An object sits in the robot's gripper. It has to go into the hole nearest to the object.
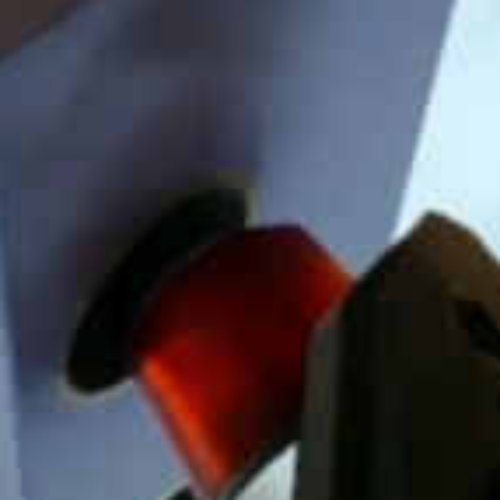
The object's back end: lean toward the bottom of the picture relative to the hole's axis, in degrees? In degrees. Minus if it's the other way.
13
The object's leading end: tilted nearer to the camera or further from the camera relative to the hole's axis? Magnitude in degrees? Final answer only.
5 degrees further
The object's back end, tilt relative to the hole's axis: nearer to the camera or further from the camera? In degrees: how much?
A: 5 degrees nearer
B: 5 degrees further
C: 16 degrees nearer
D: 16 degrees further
A
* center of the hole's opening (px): [161, 290]
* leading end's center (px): [197, 272]
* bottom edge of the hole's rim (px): [78, 392]
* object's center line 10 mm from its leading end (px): [250, 341]
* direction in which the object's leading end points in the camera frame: [-0.61, -0.72, 0.34]
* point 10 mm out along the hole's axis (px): [231, 345]
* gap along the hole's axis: 1.8 mm
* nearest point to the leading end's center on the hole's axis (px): [173, 300]
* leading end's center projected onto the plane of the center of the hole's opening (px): [185, 262]
